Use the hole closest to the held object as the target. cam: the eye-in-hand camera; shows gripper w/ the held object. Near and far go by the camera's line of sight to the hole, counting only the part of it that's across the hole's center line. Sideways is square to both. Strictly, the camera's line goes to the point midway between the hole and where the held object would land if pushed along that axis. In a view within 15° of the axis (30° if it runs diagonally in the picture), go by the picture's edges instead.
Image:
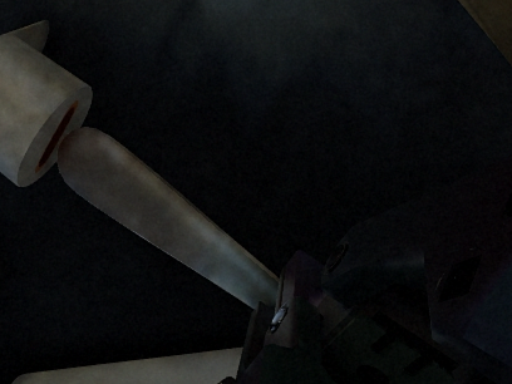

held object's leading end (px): [61, 141]
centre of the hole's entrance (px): [56, 137]
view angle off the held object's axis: 74°
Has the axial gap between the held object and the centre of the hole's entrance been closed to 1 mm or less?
yes
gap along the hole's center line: 0.5 mm
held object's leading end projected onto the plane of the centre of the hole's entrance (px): [60, 140]
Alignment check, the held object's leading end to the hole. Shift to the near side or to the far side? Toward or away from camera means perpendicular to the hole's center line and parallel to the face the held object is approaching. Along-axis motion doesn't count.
near side
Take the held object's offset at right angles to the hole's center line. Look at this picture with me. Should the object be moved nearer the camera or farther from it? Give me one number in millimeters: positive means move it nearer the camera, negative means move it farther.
+5.2 mm
